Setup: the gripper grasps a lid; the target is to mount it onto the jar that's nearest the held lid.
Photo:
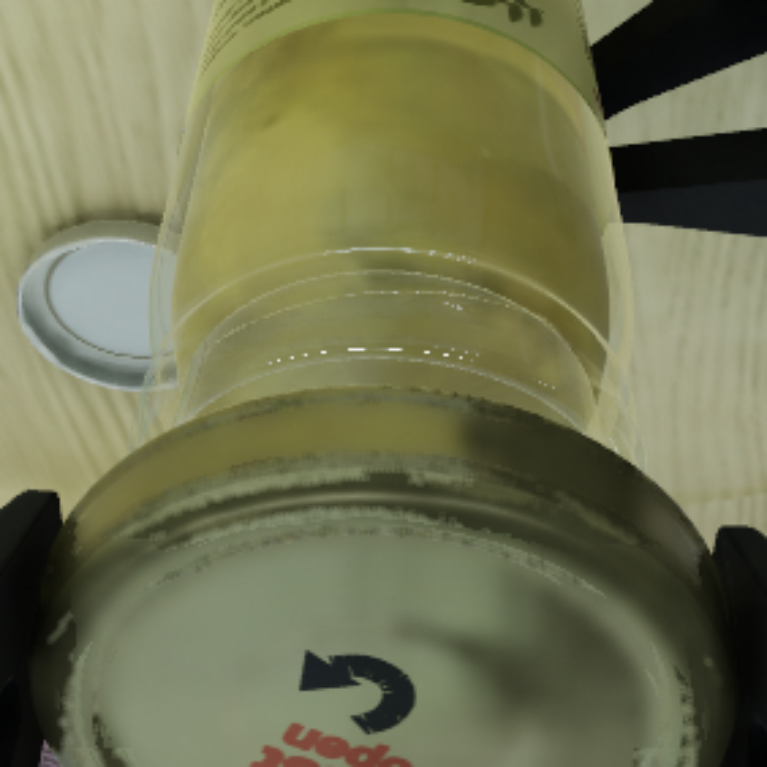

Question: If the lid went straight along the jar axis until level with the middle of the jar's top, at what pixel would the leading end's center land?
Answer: [384, 454]
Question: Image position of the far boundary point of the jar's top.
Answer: [379, 655]
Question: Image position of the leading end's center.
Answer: [379, 636]
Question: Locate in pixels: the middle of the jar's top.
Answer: [383, 518]
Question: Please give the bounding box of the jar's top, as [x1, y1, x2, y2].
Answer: [131, 344, 640, 654]
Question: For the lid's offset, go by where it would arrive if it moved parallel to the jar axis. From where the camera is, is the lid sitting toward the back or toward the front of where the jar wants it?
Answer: front
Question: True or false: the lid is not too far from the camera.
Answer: True
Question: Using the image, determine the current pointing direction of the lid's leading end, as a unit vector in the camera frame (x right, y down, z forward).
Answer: [0.05, -0.50, 0.86]
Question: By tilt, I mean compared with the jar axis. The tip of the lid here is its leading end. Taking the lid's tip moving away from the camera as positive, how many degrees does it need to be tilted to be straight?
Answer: -7.3°
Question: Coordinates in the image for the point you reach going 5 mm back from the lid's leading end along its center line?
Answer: [378, 690]
